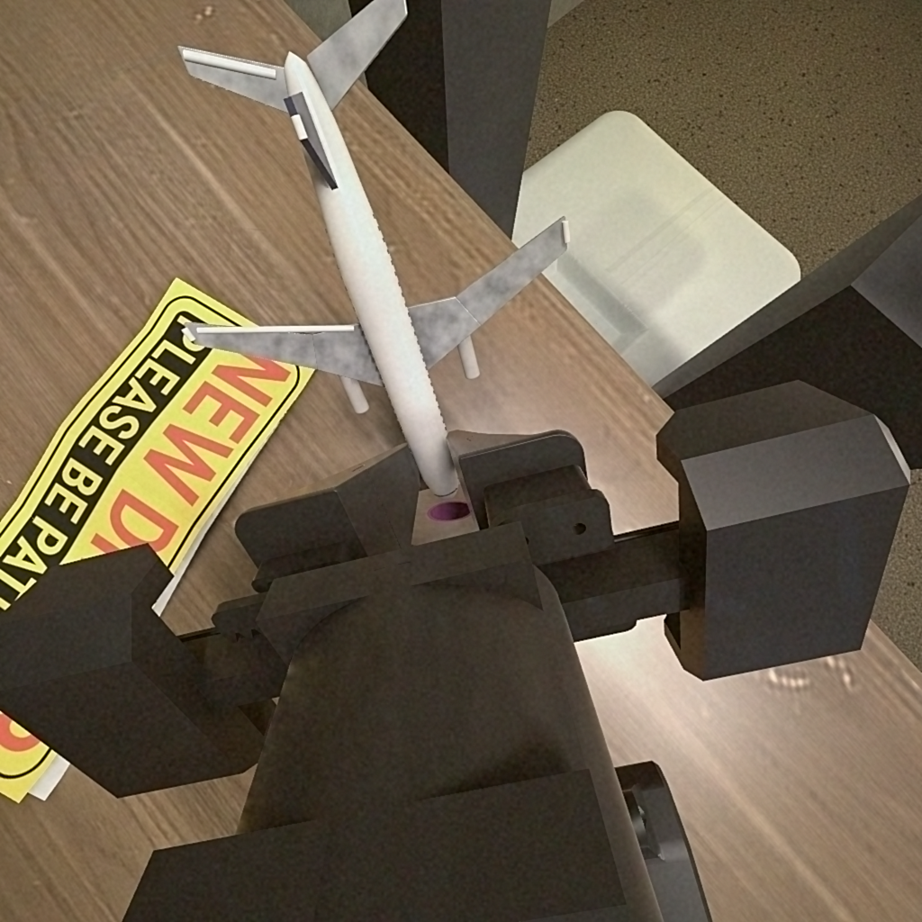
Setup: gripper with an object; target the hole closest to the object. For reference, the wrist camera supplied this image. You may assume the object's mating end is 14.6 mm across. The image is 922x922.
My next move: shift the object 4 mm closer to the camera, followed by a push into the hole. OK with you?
Not yet. Swing the object's back end 11 degrees right and 18 degrees farther from the camera, pivoting on its leading end. Then make that move, and slide it straight in.

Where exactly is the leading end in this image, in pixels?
(449, 497)

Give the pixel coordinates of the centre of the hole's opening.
(451, 510)

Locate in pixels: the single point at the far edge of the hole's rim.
(450, 502)

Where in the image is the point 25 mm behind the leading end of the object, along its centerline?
(431, 451)

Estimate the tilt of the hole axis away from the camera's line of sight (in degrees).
65

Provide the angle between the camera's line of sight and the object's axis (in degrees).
50

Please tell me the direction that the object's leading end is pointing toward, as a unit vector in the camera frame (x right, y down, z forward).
[0.25, 0.77, 0.58]

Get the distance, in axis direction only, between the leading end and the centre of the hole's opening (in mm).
4

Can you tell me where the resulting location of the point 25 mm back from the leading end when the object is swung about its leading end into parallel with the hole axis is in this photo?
(442, 441)

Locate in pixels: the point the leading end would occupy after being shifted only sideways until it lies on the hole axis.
(450, 501)
